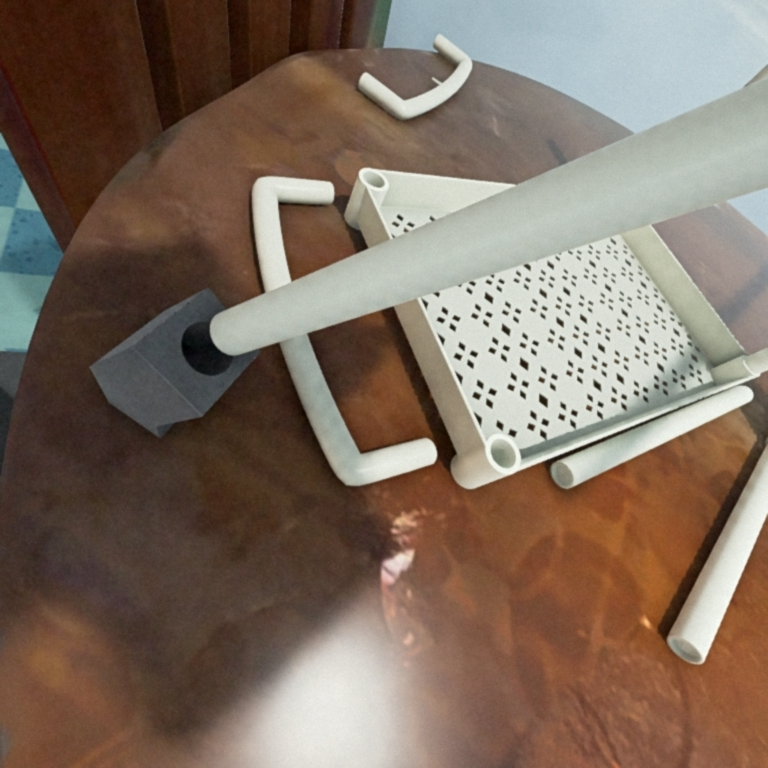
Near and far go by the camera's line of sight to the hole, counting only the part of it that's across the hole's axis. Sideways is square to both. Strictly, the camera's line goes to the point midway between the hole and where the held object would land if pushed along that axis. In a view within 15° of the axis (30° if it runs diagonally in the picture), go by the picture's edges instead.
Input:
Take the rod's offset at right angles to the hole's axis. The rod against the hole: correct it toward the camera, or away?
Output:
toward the camera
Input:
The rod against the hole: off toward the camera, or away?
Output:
away
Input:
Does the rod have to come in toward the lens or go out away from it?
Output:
in
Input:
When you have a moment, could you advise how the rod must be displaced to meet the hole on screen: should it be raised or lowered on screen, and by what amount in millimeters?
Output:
Lowered, 2 mm
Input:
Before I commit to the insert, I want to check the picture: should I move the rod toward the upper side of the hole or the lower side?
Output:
Move it toward the lower side in the picture.
